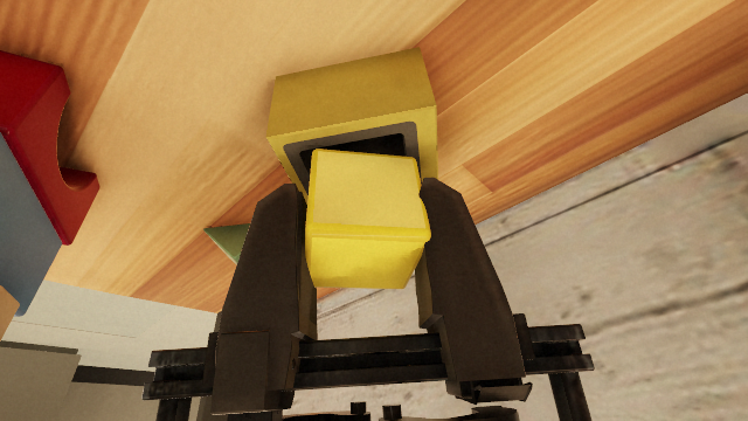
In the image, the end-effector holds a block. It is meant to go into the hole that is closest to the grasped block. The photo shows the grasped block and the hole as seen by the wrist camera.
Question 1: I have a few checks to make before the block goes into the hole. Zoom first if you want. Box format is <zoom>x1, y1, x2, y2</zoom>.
<zoom>210, 80, 470, 340</zoom>
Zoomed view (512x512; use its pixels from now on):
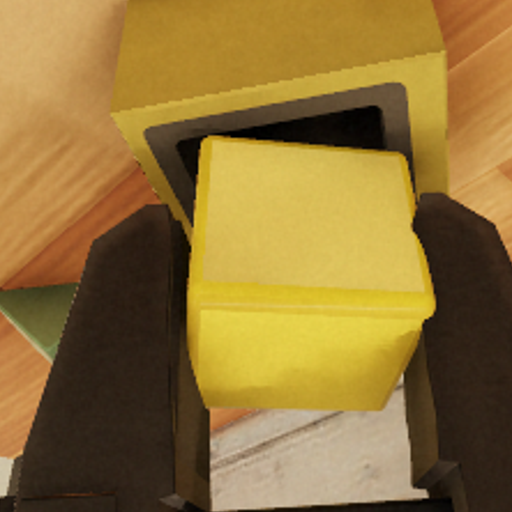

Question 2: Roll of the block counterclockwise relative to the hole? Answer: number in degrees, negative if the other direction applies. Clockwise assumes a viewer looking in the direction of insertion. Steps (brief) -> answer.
Across its leading end, its midline runs from x=199, y=198 to x=384, y=212
Matched to the hole, that would run from x=204, y=220 to x=386, y=190
So it's rolled about 19° clockwise
Answer: -19

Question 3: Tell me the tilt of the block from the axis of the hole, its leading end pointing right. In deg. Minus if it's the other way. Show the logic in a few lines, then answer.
Leading end at x=294, y=205
20 mm back along its center line: x=298, y=308
If it were straight, that would be at x=301, y=312
The difference has a component of 2.5 px left
At about 7.08 px/mm, that's 2.5 / 7.08 = 0.4 mm
Its tail end leans asin(0.4 / 20) = 1° that way, so its leading end points right
Answer: 1

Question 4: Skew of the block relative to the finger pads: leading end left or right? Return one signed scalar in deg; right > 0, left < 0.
0

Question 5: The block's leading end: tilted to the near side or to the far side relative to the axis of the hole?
Far side

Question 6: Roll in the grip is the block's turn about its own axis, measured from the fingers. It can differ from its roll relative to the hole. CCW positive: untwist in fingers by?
+10°

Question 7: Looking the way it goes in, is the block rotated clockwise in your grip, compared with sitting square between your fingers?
Yes

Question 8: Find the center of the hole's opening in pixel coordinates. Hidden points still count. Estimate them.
x=296, y=189

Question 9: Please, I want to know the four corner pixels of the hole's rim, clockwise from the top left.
x=172, y=141, x=381, y=103, x=398, y=229, x=229, y=256

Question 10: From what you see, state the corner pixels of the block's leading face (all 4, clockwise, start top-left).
x=201, y=128, x=407, y=147, x=366, y=265, x=197, y=255

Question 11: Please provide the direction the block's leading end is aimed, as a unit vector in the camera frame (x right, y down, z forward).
[-0.06, -0.77, 0.63]

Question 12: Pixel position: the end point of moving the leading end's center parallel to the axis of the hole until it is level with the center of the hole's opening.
x=293, y=191
